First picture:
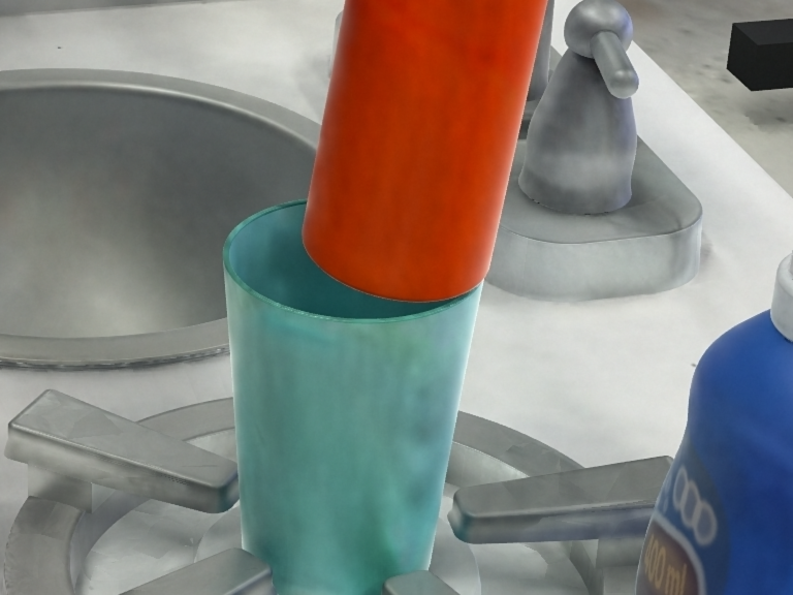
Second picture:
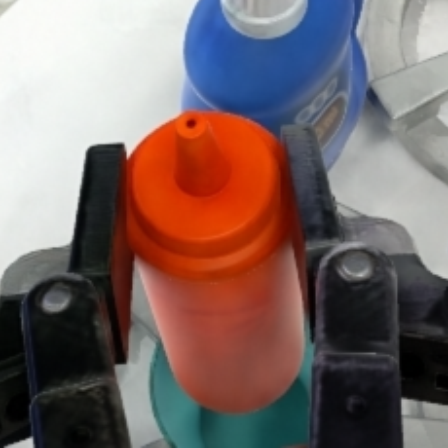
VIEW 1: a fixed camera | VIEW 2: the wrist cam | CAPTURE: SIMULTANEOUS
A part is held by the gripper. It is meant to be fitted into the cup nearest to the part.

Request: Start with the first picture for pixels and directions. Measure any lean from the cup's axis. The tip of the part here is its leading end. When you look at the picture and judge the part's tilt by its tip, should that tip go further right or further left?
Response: The tip should go further right.
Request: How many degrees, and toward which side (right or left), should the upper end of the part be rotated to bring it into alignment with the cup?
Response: 6° to the left
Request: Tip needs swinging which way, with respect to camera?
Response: Toward the camera.
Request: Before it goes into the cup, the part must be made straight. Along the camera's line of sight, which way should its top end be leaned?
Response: Away from the camera
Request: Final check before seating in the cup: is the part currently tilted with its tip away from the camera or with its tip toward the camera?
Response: It is tilted with its tip 4° away from the camera.
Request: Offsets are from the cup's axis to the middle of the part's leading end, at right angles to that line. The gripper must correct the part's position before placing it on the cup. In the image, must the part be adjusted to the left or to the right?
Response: To the left
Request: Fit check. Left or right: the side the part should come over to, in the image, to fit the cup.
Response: Left
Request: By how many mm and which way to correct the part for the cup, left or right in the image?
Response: 7.3 mm left
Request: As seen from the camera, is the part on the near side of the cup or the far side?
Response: near
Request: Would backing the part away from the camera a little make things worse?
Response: No
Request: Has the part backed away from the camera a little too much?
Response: No
